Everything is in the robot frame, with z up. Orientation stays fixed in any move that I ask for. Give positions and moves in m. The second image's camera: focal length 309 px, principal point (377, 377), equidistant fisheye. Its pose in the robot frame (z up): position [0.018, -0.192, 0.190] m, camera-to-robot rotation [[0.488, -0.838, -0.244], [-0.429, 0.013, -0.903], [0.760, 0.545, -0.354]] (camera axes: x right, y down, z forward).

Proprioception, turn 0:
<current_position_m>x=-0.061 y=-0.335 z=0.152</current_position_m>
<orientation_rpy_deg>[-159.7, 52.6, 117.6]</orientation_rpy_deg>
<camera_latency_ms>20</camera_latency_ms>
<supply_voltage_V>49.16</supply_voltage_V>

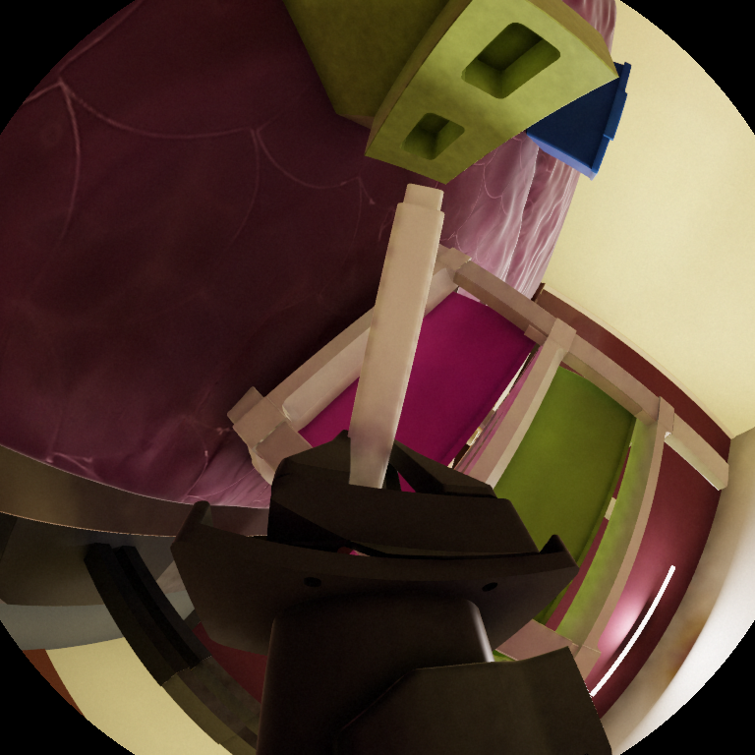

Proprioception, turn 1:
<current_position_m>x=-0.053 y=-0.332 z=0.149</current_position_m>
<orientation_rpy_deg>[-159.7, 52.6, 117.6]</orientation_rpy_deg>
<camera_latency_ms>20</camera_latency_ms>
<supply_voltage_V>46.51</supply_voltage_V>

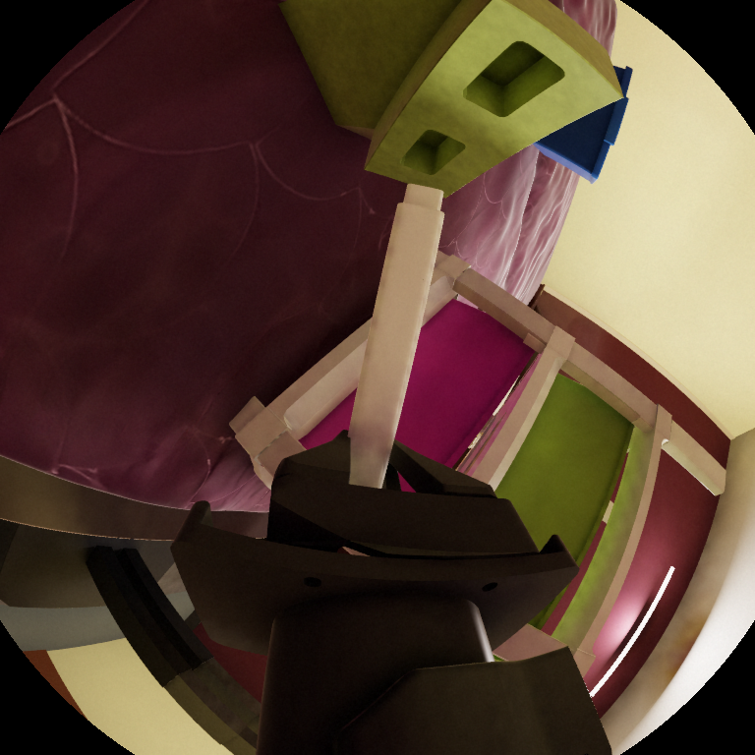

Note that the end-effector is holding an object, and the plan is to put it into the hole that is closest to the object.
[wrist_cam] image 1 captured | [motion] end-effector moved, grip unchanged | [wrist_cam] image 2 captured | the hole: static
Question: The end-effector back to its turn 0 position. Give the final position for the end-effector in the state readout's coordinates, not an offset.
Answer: x=-0.061 y=-0.335 z=0.152
